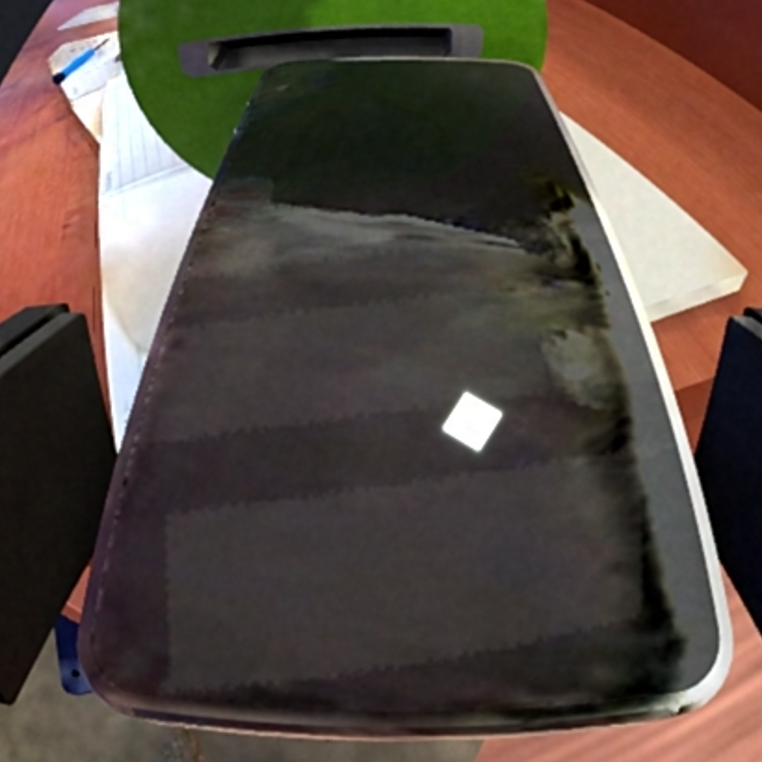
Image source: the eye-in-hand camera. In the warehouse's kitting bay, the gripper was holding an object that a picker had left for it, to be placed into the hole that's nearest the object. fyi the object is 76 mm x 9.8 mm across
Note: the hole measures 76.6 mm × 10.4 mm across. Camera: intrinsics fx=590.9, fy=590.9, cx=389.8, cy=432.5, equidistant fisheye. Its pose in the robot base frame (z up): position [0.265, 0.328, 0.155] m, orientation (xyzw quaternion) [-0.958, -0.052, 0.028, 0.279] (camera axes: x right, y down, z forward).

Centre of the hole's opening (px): (327, 45)
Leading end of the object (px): (400, 70)
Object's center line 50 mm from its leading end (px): (402, 153)
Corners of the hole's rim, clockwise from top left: (204, 43), (452, 27), (451, 57), (210, 71)
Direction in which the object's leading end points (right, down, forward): [0.01, -0.84, 0.55]
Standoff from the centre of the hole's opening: 20.2 mm
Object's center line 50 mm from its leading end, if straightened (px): (405, 155)
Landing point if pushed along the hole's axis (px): (399, 47)

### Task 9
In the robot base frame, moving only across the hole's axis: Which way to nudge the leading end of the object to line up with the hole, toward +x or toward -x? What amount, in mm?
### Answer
-x, 22.0 mm

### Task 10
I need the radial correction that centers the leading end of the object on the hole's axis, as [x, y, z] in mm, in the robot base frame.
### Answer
[-22.0, -2.7, 1.8]

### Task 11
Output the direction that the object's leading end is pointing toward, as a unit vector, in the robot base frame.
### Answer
[-0.11, 0.99, -0.01]

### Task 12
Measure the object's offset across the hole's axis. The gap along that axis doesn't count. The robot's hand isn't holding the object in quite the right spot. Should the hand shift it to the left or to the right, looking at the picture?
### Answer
It should shift it to the left.

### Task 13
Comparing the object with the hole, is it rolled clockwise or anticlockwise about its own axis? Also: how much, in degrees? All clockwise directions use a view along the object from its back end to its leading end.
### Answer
Clockwise, 0.6°

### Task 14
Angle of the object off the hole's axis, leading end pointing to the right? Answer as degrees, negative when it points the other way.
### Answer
+0.8

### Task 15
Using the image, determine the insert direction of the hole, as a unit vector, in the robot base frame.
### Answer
[-0.12, 0.99, 0.00]

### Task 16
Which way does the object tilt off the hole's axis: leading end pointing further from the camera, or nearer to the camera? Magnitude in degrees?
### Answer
Further, 0.6°
